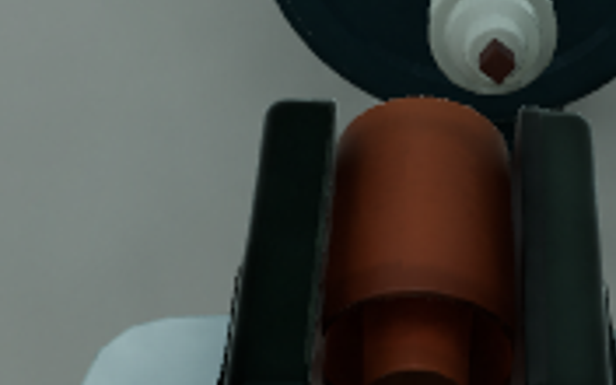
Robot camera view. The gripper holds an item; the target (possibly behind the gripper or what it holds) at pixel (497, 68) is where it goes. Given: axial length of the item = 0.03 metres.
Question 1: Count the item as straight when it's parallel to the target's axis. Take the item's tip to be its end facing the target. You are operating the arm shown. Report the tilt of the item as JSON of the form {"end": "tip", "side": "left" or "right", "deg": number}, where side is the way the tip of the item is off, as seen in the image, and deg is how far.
{"end": "tip", "side": "right", "deg": 2}

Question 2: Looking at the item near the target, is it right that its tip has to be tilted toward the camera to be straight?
No

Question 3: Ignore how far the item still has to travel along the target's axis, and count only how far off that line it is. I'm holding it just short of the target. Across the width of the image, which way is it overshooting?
To the left.

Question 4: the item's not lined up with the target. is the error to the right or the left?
to the left
